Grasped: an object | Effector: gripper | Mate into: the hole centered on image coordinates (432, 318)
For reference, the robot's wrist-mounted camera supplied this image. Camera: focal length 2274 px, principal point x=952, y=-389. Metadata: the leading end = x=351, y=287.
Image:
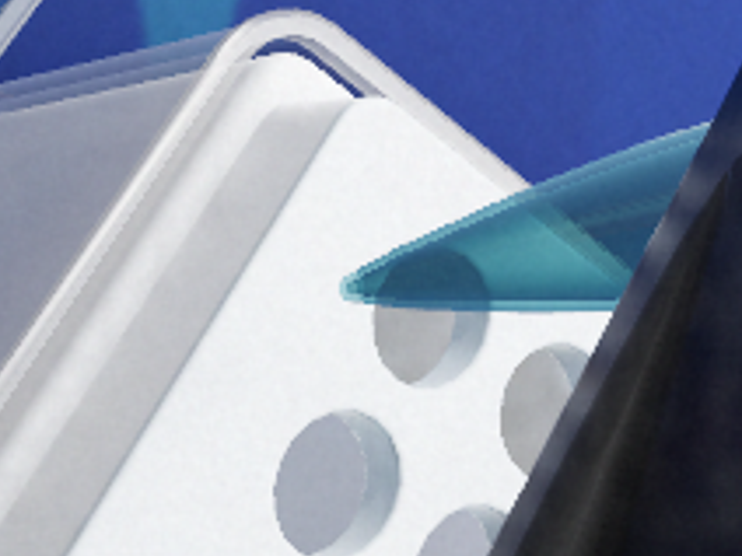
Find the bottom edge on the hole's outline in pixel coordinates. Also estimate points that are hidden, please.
x=429, y=389
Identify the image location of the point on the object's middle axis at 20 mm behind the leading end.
x=488, y=260
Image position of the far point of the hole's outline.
x=489, y=316
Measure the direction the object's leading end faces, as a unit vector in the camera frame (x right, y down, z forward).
[-0.53, 0.30, 0.79]
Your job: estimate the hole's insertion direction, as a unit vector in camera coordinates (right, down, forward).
[-0.71, 0.21, 0.67]
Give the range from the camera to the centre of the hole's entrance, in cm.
14.3 cm
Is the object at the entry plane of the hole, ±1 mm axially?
no
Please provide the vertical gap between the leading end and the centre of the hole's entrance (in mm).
6.6 mm
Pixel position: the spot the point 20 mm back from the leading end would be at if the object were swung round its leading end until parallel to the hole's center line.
x=572, y=282
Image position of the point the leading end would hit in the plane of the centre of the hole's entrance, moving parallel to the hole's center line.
x=289, y=289
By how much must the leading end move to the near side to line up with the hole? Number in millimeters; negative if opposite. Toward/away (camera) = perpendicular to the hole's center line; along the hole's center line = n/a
-9.4
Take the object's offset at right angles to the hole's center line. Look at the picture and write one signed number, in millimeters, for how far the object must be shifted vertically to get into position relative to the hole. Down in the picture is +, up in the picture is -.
+1.7 mm
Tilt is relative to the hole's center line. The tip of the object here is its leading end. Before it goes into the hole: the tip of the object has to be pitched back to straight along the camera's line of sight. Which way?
Toward the lens
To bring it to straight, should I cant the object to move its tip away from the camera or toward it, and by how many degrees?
Tip toward the camera, 13°
